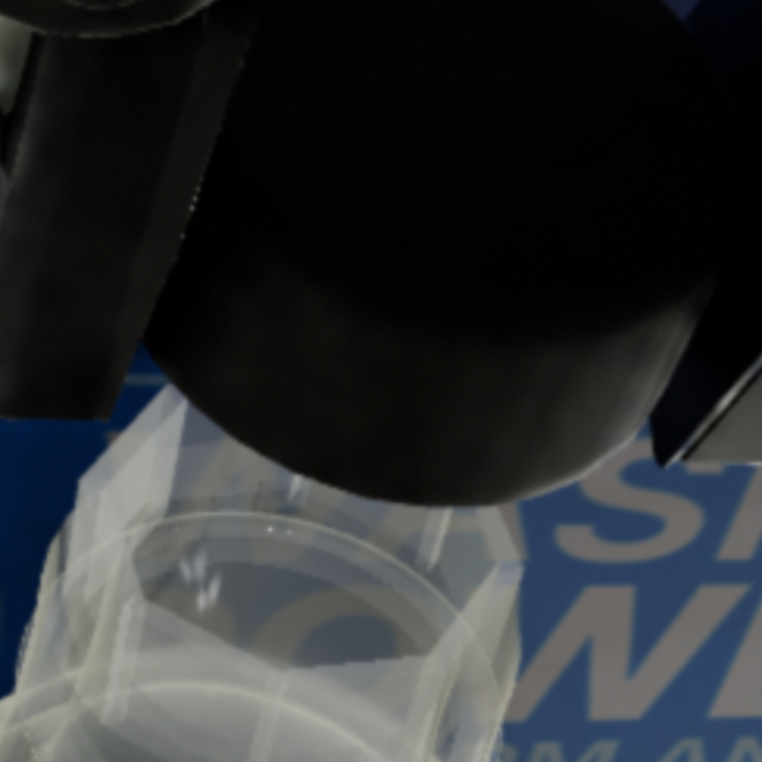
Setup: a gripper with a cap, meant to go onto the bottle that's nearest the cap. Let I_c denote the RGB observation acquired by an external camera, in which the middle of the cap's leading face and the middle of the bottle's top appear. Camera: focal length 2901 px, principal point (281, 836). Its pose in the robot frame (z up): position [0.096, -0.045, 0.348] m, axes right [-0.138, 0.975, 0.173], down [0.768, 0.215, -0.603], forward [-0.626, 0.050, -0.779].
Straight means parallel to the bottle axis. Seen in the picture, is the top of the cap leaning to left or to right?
right
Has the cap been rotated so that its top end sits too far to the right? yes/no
yes
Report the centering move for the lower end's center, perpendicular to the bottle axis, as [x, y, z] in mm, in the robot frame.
[3.4, -1.6, 0.0]
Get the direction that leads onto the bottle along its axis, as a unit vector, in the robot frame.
[0.00, 0.00, -1.00]
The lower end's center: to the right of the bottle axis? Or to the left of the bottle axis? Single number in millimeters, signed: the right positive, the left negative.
1
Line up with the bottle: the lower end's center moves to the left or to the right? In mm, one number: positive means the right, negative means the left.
-1
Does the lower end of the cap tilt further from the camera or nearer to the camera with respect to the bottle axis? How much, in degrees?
further, 6 deg
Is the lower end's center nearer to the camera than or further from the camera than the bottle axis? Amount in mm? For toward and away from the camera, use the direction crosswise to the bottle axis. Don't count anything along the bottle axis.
further, 3 mm
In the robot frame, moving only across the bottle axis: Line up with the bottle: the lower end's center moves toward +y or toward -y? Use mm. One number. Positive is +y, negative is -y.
-2
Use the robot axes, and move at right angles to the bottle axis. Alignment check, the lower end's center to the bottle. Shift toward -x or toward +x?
+x
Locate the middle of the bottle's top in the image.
(301, 521)
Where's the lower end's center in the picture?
(394, 274)
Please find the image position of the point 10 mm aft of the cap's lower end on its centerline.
(447, 137)
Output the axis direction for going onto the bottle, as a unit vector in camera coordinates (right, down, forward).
[-0.17, 0.60, 0.78]
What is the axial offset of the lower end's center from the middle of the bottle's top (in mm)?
16 mm
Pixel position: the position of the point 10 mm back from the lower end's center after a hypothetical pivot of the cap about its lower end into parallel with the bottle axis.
(436, 118)
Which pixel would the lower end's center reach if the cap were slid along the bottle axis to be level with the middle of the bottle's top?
(337, 485)
